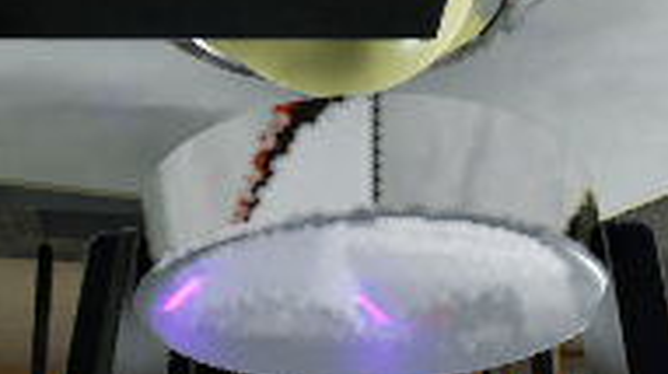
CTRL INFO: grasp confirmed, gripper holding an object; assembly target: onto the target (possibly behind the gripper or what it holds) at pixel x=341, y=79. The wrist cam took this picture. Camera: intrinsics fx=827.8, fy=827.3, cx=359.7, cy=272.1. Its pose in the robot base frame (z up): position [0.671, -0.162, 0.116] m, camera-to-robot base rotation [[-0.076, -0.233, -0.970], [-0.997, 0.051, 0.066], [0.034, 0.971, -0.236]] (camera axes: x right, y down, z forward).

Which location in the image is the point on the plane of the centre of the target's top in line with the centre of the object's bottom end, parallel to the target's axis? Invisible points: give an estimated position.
[363, 89]

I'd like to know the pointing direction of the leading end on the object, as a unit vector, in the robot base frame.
[-0.17, 0.01, -0.99]

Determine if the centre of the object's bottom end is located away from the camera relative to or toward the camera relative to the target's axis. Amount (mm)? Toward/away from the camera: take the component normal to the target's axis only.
away, 4 mm

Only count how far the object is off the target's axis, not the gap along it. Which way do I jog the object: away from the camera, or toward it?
toward

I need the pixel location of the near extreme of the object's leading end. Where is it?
[367, 93]

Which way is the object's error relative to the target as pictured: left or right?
Right

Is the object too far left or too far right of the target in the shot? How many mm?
Right, 3 mm

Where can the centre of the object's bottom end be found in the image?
[368, 224]

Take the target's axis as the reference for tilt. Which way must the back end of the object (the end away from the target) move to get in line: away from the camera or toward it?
Away from the camera

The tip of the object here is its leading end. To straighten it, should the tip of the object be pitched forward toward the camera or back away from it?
The tip should be pitched forward toward the camera.

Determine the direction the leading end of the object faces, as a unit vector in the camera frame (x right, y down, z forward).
[-0.03, -0.92, 0.40]

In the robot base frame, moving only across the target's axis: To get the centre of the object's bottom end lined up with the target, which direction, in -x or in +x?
+x

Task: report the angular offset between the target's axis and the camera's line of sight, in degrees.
63.2°

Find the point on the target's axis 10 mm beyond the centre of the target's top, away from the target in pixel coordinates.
[343, 143]

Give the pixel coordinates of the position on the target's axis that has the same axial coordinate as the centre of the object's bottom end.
[345, 217]

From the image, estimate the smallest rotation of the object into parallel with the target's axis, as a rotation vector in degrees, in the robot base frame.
[-1, -10, 0]

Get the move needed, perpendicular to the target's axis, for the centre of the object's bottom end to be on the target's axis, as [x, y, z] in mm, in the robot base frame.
[3.8, 3.0, 0.0]

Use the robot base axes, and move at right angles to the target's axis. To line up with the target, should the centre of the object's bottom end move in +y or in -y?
+y
